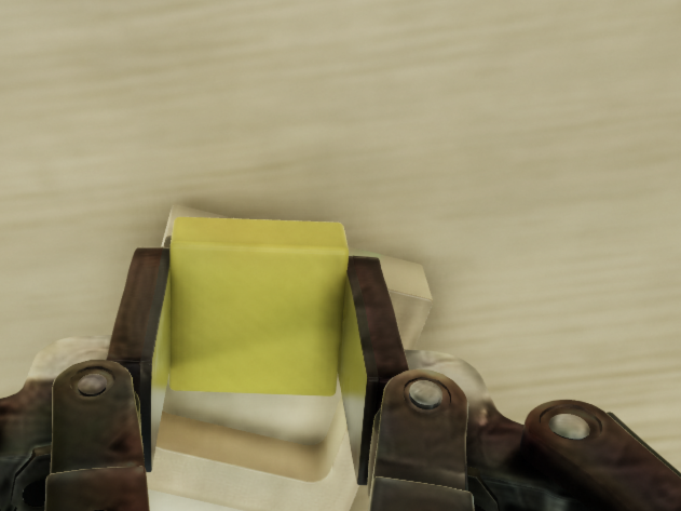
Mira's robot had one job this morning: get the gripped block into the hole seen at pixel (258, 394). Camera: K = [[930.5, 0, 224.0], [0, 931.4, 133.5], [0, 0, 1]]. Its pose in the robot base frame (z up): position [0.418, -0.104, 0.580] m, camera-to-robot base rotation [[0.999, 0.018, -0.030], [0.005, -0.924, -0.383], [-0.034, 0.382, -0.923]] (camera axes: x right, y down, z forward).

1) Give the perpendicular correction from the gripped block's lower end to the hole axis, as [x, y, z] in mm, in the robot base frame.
[1.2, -26.6, 0.0]
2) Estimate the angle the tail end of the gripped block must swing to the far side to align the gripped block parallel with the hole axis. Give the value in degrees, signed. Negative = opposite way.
0
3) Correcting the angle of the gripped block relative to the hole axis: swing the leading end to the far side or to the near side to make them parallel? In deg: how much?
0°
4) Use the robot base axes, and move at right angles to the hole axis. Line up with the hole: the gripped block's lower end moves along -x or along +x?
+x
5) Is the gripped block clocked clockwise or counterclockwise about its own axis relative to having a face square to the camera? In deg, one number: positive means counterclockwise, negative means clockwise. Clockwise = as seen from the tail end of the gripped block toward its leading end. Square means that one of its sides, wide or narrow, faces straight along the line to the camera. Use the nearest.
-3
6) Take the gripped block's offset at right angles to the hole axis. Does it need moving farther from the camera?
Yes.
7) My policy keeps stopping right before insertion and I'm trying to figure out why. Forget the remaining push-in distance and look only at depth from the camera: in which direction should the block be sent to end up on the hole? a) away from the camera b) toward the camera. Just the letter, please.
a
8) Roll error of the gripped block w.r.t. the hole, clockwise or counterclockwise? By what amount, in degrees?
13° counterclockwise
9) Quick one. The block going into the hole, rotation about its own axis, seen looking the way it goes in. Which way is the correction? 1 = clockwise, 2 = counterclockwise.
1
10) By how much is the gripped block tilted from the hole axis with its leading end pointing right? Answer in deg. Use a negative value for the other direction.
-1
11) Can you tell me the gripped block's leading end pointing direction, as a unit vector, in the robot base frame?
[-0.01, 0.00, -1.00]
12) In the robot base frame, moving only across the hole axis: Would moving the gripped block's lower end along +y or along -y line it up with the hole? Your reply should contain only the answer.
-y
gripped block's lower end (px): (255, 291)
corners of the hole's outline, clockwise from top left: (187, 293), (381, 339), (324, 486), (144, 445)
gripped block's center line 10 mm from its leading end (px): (255, 320)
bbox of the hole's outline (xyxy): [144, 293, 381, 486]
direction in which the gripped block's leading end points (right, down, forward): [0.02, -0.38, 0.92]
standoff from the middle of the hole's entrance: 3 mm
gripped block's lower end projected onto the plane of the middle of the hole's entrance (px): (255, 282)
